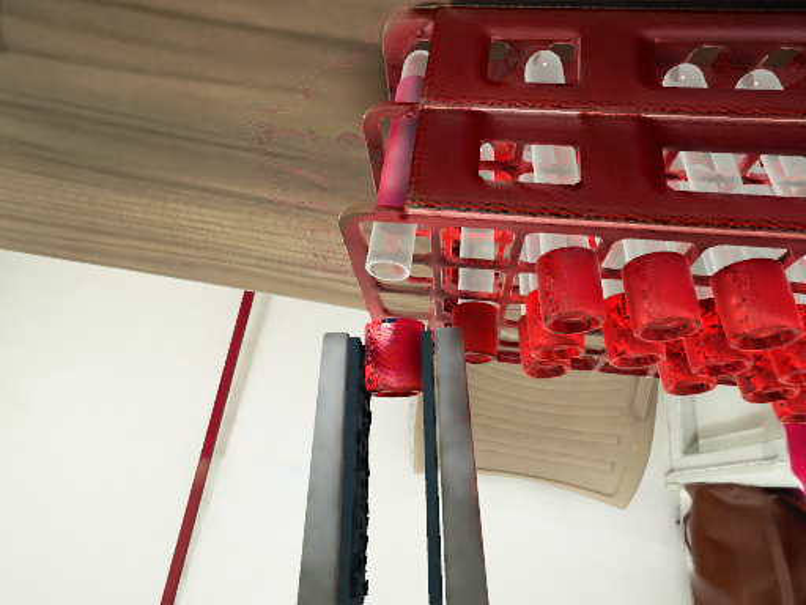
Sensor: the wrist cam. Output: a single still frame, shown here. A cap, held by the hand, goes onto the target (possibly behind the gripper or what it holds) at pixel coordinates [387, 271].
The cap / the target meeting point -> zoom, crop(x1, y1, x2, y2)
crop(280, 220, 500, 440)
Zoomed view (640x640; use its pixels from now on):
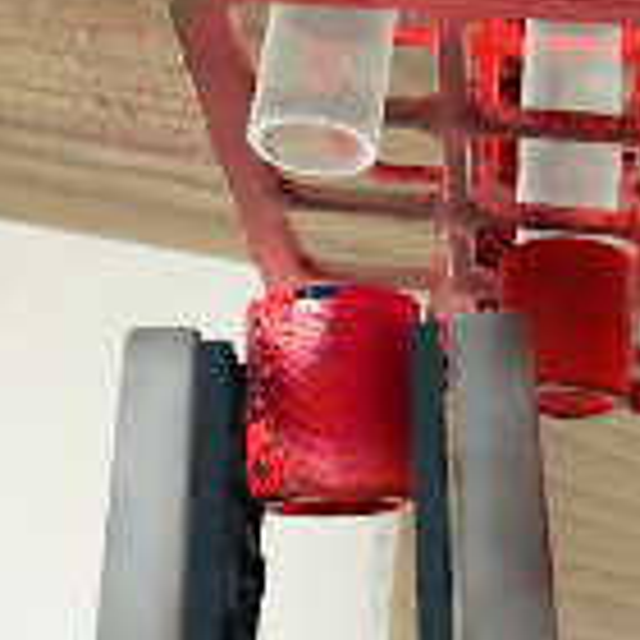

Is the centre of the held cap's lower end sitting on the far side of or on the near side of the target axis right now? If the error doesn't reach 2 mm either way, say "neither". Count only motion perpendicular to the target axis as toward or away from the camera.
neither

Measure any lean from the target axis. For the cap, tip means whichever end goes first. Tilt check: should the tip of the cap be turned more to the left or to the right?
right

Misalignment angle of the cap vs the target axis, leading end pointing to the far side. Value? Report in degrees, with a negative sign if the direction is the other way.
-5.8

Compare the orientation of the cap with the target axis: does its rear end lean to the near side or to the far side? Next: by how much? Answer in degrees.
5.8° to the far side

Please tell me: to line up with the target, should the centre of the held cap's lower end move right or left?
Left

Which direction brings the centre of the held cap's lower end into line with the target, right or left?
Left
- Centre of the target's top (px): (312, 148)
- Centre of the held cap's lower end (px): (332, 306)
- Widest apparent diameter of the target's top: 132 px
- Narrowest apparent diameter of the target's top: 59 px
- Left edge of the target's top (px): (246, 137)
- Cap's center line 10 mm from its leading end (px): (335, 427)
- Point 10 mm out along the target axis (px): (294, 255)
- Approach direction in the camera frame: [0.13, -0.91, 0.40]
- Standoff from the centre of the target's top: 14 mm
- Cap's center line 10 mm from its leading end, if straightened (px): (314, 423)
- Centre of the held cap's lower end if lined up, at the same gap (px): (287, 298)
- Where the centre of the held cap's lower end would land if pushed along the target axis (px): (355, 155)
